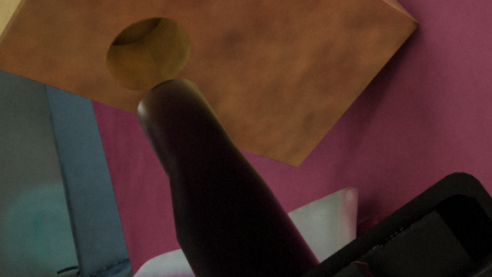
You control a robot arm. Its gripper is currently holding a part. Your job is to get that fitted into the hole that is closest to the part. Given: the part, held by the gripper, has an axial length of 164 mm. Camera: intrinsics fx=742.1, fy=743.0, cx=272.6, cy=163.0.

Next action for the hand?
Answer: It's lined up and straight, so slide it straight in.
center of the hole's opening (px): (149, 55)
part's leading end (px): (168, 104)
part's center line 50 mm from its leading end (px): (247, 251)
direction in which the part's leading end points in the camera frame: [-0.42, -0.68, 0.60]
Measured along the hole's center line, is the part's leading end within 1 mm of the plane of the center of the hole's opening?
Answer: no
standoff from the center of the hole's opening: 20.2 mm
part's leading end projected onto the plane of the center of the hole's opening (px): (144, 59)
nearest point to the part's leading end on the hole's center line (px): (173, 100)
